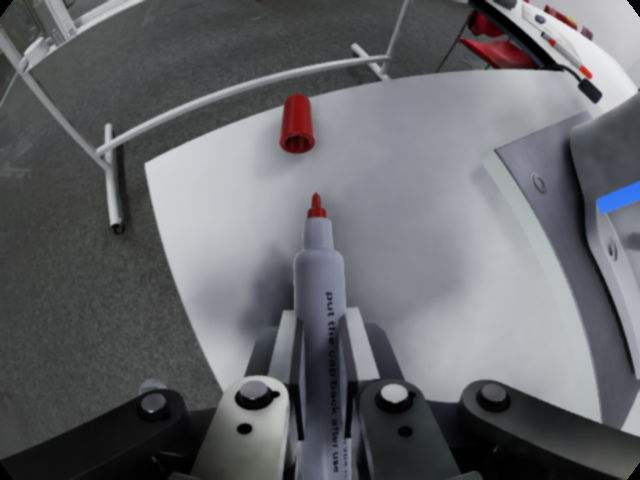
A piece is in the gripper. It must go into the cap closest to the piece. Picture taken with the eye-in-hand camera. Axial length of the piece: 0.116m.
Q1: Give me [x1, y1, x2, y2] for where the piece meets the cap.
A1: [210, 90, 410, 290]
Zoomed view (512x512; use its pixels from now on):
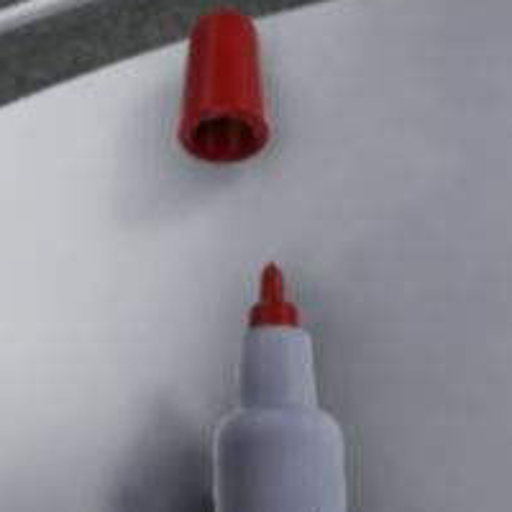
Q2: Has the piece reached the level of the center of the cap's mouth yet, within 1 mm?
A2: No
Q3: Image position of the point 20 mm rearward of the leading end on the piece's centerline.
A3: (275, 391)
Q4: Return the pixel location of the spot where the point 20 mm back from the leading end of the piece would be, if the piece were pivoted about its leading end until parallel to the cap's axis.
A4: (277, 390)
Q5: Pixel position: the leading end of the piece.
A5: (271, 260)
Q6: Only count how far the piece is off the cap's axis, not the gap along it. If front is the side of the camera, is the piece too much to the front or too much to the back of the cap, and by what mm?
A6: Too much to the front, 6.7 mm.
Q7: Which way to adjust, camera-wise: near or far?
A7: Far.
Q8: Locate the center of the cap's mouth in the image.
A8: (223, 138)
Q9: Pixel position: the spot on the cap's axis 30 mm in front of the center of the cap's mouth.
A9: (224, 292)
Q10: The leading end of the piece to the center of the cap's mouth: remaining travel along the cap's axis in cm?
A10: 2.83 cm
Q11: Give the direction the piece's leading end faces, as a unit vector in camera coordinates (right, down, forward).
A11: [-0.04, -0.95, 0.30]
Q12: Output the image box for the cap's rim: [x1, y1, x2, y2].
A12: [190, 118, 256, 158]
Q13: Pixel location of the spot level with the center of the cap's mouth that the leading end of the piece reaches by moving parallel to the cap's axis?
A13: (265, 113)
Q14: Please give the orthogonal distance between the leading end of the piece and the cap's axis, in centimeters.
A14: 0.98
